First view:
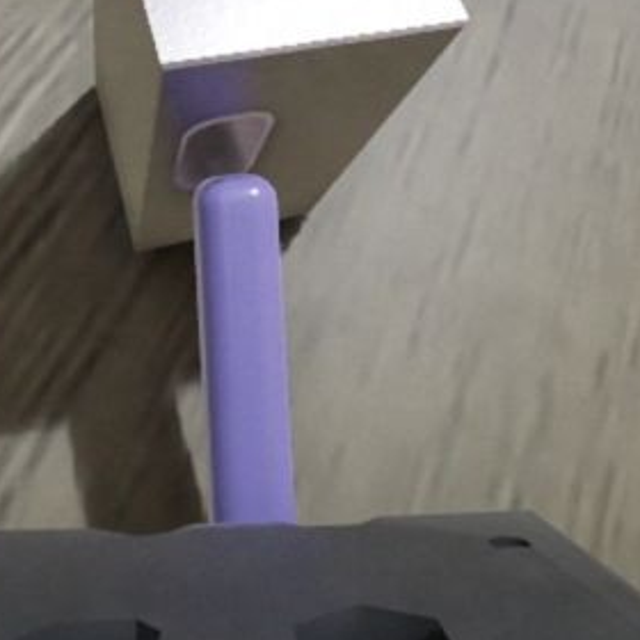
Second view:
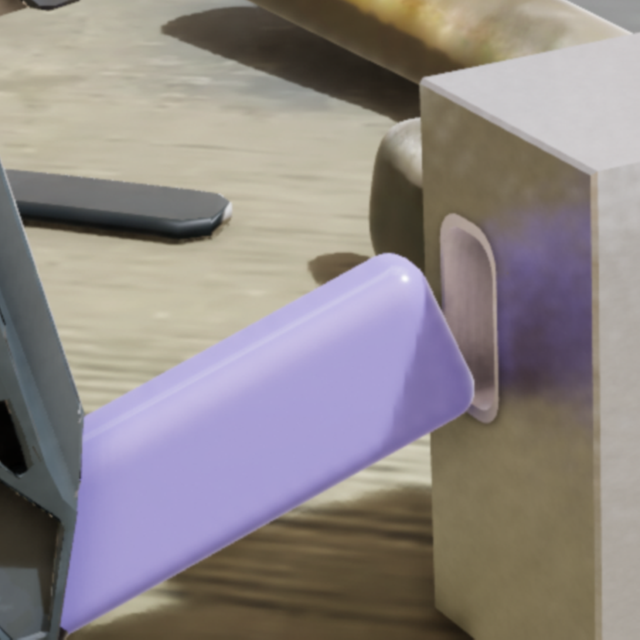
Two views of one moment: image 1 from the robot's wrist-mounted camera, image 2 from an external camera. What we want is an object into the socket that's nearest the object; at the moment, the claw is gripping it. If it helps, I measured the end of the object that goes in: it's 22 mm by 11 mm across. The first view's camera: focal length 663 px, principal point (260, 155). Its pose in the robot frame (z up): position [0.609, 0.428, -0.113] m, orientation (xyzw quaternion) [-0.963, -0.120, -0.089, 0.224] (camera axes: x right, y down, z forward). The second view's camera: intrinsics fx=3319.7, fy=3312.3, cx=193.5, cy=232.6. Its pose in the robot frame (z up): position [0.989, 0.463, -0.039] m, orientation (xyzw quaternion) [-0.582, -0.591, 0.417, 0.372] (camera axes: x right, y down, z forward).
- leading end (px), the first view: (230, 175)
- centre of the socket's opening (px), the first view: (219, 154)
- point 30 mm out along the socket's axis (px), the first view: (277, 352)
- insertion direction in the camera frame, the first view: [-0.29, -0.90, 0.34]
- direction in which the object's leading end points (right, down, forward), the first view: [-0.05, -1.00, 0.04]
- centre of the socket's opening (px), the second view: (469, 318)
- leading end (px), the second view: (443, 321)
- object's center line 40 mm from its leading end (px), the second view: (156, 480)
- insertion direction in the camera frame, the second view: [0.90, -0.20, 0.39]
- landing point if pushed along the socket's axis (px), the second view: (471, 314)
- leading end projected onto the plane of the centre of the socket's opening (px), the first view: (223, 152)

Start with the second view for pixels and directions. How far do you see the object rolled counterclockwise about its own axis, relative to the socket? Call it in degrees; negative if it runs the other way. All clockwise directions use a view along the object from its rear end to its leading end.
7

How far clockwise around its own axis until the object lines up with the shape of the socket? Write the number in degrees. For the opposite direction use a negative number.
7

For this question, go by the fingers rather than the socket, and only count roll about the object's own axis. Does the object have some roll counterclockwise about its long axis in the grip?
no

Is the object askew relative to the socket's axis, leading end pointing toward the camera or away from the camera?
toward

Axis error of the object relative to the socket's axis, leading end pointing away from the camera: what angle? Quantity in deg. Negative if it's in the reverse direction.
-17

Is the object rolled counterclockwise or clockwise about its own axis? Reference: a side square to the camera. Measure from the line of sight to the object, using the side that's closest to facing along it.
clockwise

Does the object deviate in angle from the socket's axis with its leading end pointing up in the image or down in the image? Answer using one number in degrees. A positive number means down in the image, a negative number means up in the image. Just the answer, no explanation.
-15

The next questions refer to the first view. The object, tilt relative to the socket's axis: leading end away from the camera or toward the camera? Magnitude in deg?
toward, 19°

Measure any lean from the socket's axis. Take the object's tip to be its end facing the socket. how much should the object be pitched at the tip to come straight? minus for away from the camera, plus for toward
-19°
